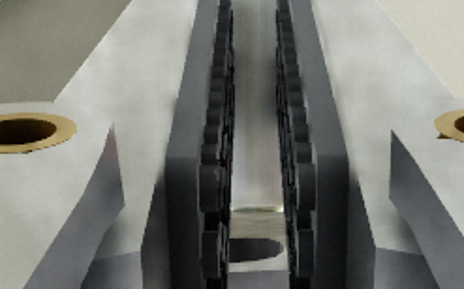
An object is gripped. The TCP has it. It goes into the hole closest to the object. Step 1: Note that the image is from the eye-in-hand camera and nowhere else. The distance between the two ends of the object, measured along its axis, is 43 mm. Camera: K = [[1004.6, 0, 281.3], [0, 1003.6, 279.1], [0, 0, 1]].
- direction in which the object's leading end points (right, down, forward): [0.03, 1.00, -0.07]
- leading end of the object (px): (258, 210)
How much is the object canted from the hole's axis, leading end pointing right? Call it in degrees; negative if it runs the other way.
-1
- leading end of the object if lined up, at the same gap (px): (228, 225)
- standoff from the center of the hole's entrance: 3.2 mm
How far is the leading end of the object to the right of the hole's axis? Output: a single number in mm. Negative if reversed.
3.8
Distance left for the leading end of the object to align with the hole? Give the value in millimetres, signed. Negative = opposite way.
3.8
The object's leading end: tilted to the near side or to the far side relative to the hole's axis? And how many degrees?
21 deg to the near side
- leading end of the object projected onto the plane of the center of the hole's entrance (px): (259, 234)
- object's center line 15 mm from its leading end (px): (254, 97)
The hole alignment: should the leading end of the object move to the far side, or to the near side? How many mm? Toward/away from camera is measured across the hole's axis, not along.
7.2 mm to the near side
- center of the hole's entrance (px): (230, 250)
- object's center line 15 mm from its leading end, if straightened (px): (252, 95)
